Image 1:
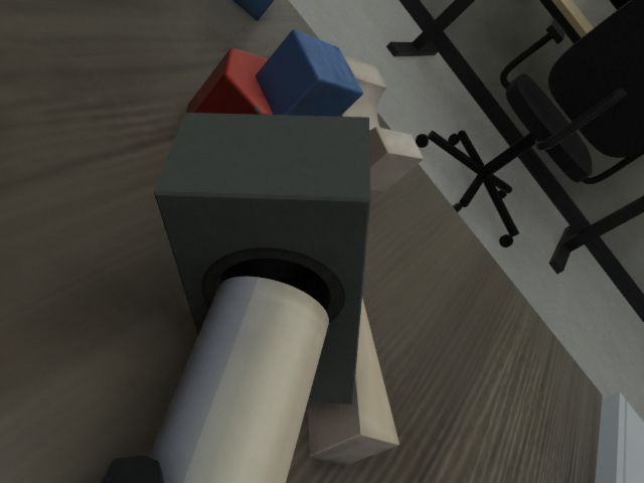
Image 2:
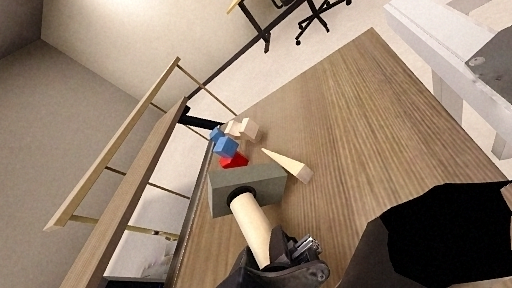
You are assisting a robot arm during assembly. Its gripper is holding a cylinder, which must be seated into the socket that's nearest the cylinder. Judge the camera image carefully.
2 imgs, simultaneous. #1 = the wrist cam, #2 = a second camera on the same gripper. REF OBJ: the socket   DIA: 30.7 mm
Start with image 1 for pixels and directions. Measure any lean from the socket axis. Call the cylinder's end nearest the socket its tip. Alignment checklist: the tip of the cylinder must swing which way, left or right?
left

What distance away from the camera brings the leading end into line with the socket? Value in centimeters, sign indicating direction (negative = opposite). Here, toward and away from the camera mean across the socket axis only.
0.25

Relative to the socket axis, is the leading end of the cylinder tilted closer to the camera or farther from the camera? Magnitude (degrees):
12 degrees closer

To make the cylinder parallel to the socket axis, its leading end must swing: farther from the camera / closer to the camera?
Farther
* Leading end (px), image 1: (274, 305)
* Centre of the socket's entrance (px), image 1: (273, 296)
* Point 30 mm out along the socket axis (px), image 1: (258, 401)
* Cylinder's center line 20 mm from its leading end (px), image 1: (248, 378)
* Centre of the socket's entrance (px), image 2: (242, 198)
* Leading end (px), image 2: (241, 200)
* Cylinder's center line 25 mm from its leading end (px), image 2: (251, 219)
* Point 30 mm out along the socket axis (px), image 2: (250, 217)
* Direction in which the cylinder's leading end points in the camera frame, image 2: [-0.50, -0.60, 0.62]
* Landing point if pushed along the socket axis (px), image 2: (240, 197)
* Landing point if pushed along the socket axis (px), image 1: (276, 290)

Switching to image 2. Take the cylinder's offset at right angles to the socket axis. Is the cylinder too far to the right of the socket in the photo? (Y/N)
N

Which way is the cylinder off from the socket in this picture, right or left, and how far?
Left, 2.0 mm

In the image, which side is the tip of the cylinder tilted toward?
Left

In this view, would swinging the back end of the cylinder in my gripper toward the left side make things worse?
No

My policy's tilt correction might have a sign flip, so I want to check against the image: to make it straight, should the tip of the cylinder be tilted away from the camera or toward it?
The tip should be tilted away from the camera.

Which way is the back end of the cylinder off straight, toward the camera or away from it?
Away from the camera, by 15°.
